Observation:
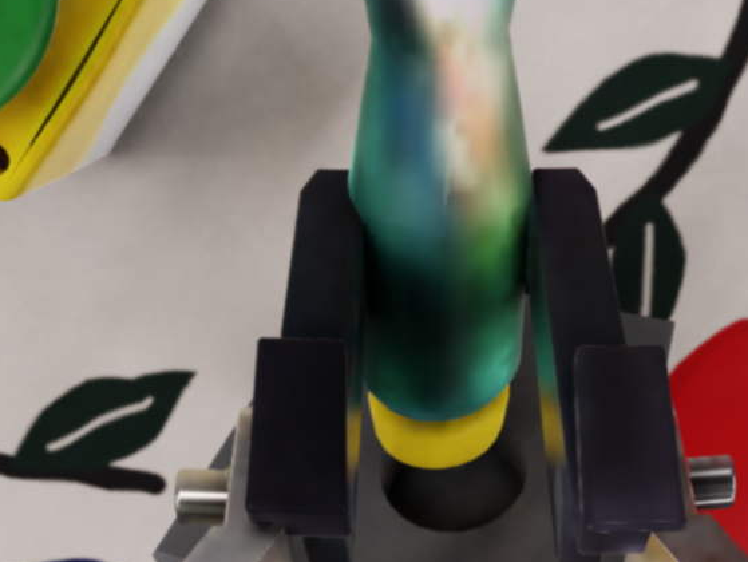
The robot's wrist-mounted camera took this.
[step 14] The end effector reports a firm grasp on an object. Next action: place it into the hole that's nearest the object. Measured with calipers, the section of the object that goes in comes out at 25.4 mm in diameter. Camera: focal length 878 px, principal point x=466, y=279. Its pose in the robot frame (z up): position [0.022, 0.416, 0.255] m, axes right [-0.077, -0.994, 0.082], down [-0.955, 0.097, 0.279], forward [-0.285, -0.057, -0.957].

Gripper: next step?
Swing the object's back end 9 degrees towards the camera, pivoting on its leading end. Move the object 2.1 mm right and 1.8 mm towards the camera. Then slide it straight in.
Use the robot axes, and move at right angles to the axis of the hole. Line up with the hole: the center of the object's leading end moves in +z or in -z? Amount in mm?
+z, 1.7 mm
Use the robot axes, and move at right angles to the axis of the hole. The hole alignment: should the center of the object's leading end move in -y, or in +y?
-y
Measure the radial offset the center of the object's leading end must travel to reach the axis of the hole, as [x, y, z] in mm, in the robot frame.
[-0.8, -2.0, 1.7]
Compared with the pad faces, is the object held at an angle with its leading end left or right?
Right
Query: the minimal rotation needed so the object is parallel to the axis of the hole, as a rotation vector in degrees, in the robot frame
[-1, -9, 1]
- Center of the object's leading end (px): x=439, y=428
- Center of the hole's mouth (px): x=453, y=465
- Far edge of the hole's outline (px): x=448, y=407
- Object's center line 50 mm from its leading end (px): x=423, y=180
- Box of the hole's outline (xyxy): [379, 407, 527, 531]
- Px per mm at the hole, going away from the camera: 4.4
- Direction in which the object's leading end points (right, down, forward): [0.03, 0.84, 0.54]
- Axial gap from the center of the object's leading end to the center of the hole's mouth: 8.9 mm
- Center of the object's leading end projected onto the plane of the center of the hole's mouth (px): x=441, y=458
